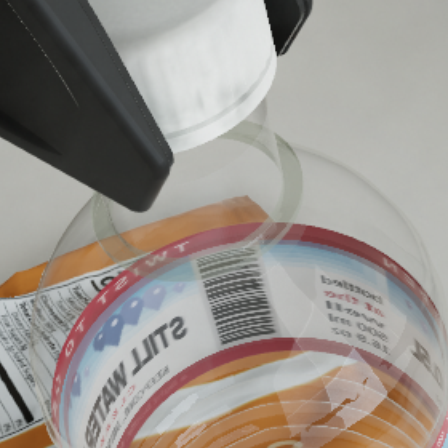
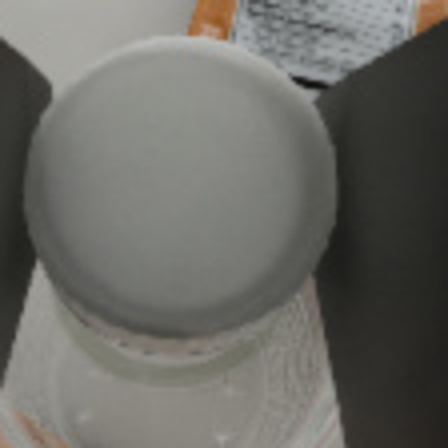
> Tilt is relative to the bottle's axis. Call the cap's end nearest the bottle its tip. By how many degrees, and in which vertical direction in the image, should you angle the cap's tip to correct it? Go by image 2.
2° down
